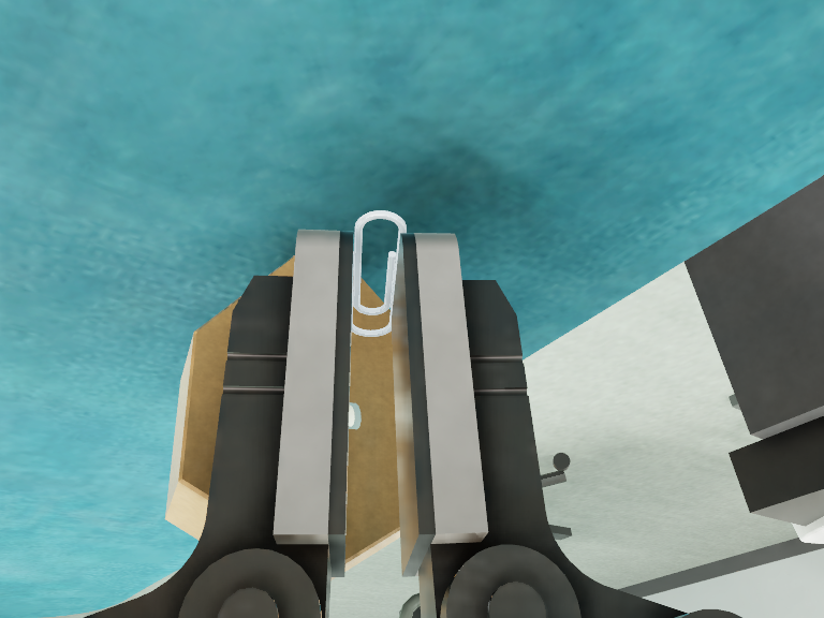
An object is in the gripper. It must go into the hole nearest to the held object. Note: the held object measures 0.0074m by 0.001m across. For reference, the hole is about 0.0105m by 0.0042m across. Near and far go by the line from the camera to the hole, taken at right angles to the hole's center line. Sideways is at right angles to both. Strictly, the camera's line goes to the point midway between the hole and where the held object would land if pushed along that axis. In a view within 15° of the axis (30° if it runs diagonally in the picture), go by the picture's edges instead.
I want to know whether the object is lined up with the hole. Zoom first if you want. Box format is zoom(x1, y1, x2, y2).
zoom(230, 140, 560, 470)
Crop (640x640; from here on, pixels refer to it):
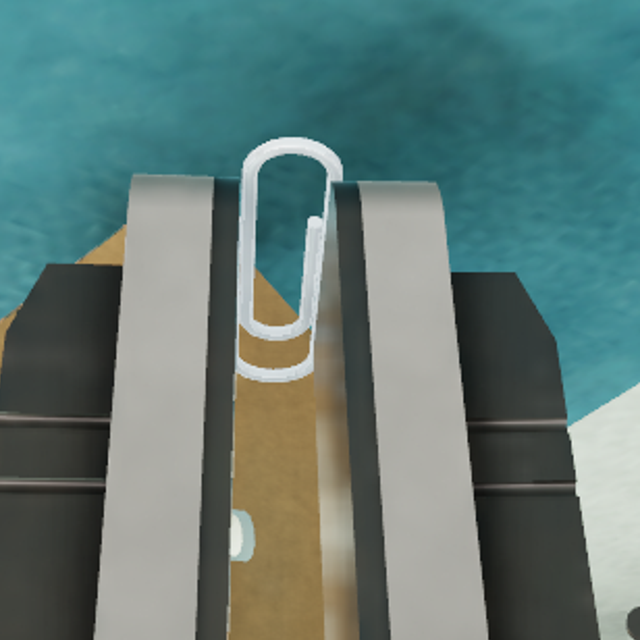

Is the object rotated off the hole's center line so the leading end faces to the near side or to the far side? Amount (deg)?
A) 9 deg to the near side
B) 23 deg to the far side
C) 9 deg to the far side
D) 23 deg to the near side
C

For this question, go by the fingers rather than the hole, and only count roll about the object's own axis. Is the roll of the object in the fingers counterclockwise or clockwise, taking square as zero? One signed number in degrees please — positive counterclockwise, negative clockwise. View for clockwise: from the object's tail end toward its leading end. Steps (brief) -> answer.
Across its leading end, its midline runs from (234, 378) to (309, 380)
Square in the fingers, that would run from (234, 378) to (309, 379)
So it's rolled about 1° clockwise
So: -1

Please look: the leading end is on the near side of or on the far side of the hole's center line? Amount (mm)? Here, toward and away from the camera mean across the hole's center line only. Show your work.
Leading end at (272, 379), hole at (186, 530)
Gap along the axis ≈ 23.5 mm
Pushed straight in, it lands at (187, 510)
Its miss has a component of 16.8 px to the far side
Scale that way ≈ 9.61 px/mm
Offset = 16.8 / 9.61 = 1.7 mm
So: far side, 1.7 mm

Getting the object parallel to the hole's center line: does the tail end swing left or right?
right

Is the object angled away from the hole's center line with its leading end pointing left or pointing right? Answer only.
right

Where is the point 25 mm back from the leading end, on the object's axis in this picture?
(285, 171)

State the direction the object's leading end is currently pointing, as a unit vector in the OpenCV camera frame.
[-0.08, 0.56, 0.83]

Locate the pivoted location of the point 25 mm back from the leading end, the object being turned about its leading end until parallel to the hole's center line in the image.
(400, 180)

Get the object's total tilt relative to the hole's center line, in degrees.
17 deg
